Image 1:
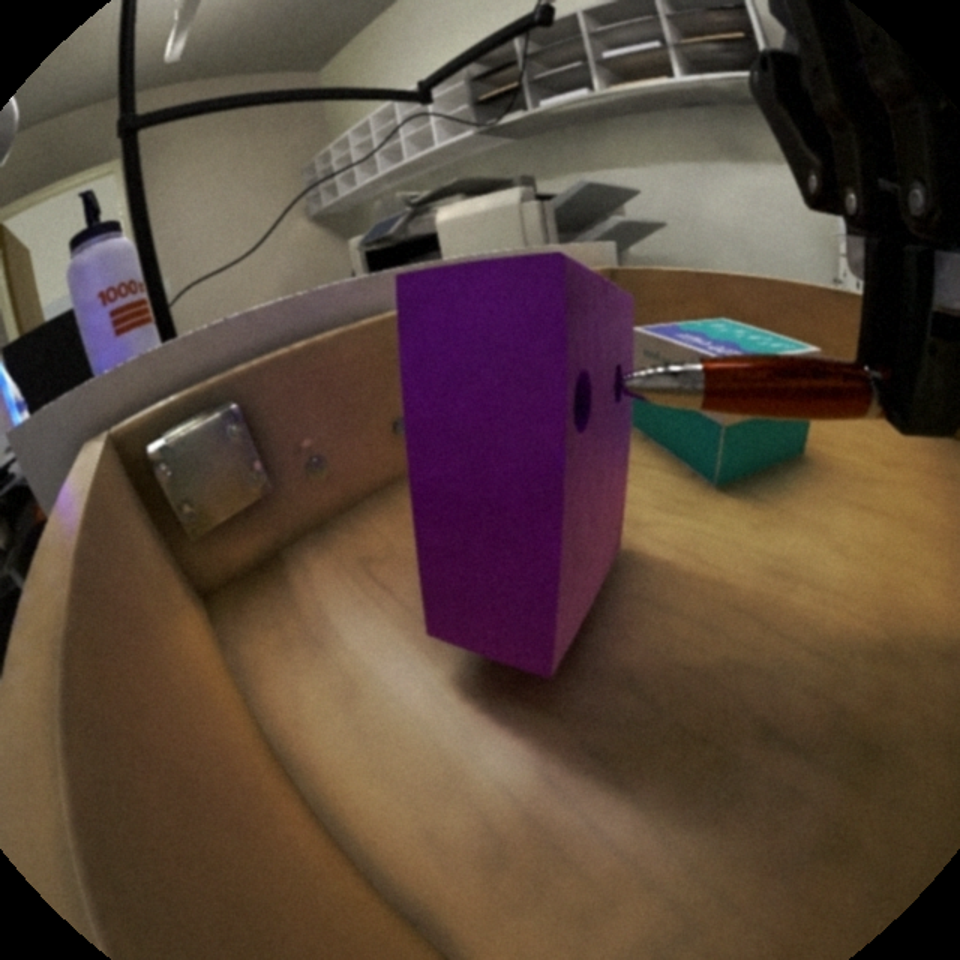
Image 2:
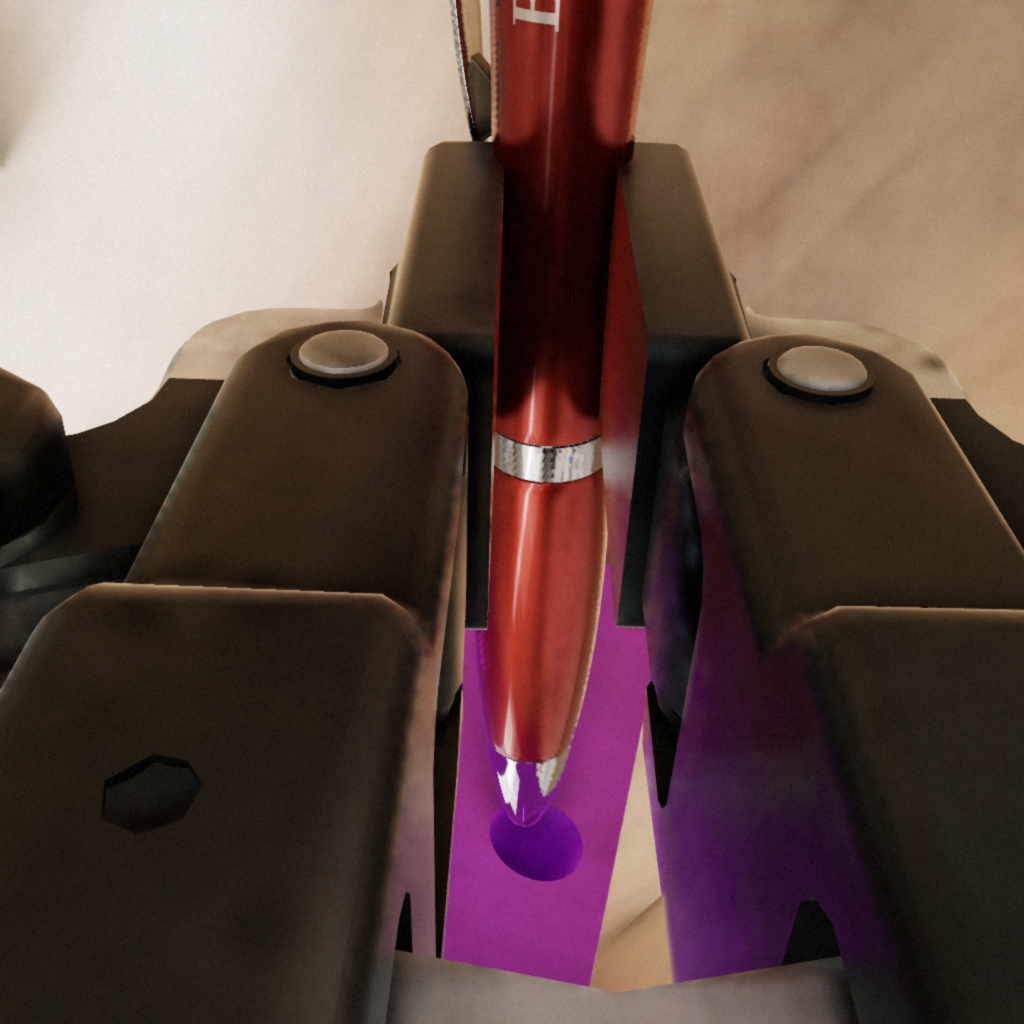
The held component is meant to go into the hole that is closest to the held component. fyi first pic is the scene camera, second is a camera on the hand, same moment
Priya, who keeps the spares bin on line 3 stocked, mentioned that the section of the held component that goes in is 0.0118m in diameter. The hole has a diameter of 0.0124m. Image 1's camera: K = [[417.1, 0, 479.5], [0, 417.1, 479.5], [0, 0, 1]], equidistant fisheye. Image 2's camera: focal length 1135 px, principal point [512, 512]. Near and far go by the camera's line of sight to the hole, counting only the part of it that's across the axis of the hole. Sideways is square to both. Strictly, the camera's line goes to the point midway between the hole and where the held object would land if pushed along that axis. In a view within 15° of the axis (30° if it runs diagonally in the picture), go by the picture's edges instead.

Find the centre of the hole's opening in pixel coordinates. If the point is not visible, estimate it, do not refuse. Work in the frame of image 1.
[583, 401]
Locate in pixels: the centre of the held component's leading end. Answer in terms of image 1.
[622, 384]
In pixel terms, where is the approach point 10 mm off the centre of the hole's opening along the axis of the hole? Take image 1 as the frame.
[634, 405]
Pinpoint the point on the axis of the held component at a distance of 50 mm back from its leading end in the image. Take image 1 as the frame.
[846, 391]
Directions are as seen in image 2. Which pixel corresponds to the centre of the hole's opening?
[536, 838]
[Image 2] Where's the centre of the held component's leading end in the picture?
[524, 815]
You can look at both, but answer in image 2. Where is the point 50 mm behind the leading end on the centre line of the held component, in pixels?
[547, 474]
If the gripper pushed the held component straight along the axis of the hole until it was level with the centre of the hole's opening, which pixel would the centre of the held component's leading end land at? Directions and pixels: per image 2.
[508, 850]
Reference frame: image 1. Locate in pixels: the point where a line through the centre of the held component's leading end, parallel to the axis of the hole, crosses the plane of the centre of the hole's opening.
[587, 382]
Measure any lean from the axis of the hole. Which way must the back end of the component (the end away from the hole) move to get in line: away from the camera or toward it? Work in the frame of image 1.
Toward it
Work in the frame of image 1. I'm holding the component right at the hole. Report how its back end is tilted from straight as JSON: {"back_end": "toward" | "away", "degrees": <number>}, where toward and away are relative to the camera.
{"back_end": "away", "degrees": 13}
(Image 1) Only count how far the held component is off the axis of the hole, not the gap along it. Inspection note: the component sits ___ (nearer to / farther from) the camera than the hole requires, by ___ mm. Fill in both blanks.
Farther from, 3 mm
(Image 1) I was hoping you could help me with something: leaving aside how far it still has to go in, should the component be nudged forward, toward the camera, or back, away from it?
forward
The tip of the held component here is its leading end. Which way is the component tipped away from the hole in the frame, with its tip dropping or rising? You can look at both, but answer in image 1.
dropping
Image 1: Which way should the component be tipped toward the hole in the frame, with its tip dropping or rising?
rising
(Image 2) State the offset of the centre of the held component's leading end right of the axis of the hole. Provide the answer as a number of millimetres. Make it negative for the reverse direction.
-3
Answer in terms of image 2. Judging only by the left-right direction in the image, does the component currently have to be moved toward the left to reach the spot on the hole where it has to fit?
No
